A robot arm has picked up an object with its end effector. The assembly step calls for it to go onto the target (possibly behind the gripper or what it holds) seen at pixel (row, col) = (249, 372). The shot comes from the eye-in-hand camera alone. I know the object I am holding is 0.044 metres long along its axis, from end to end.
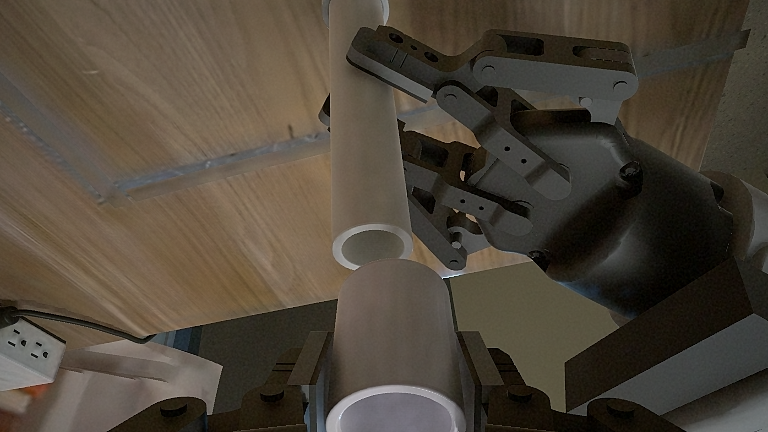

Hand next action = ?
Swing the object's rear end 3° to the right and 15° further from the camera, pivoting on its leading end. Shift the object 0.0053 m to the left. Then guide it straight on.

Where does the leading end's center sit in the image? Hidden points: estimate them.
(393, 299)

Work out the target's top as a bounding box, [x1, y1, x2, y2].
[331, 224, 412, 272]

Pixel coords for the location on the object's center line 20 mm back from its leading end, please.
(394, 351)

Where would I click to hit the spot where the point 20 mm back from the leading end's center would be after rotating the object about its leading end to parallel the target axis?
(399, 361)

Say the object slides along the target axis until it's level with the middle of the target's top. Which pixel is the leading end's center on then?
(389, 249)
